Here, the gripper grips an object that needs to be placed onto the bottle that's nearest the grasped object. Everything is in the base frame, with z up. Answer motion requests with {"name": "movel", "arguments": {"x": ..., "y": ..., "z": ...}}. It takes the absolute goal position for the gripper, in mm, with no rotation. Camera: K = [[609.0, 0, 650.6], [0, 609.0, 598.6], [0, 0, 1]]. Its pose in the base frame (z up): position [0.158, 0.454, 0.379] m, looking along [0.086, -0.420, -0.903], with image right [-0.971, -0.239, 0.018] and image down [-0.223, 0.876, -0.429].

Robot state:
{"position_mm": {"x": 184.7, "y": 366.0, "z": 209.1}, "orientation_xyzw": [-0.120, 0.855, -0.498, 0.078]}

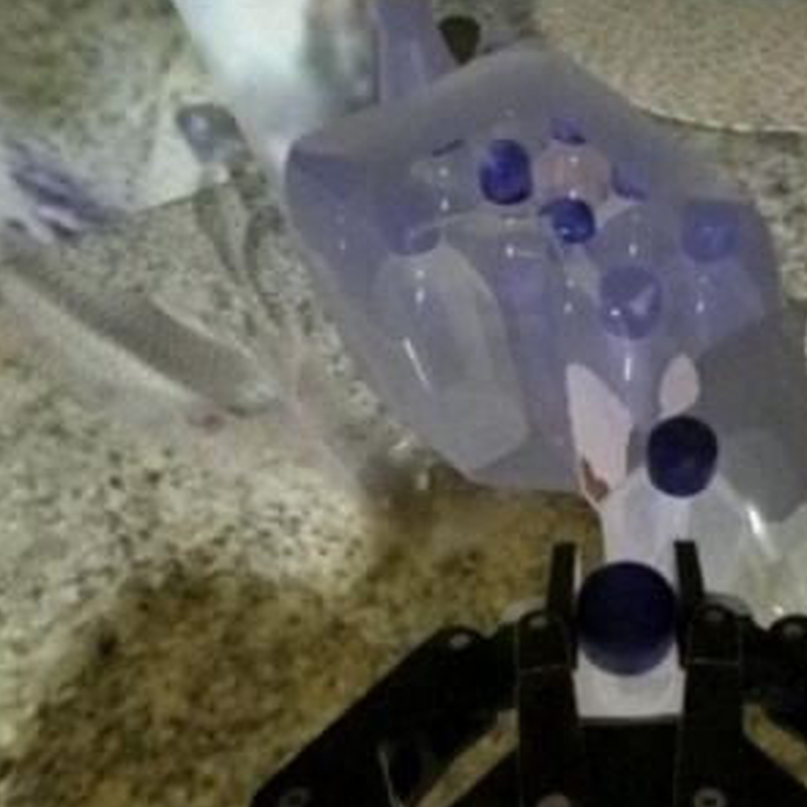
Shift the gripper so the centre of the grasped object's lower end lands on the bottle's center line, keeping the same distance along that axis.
{"name": "movel", "arguments": {"x": 182.7, "y": 365.3, "z": 209.1}}

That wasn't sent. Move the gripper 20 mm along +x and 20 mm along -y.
{"name": "movel", "arguments": {"x": 204.7, "y": 346.0, "z": 209.1}}
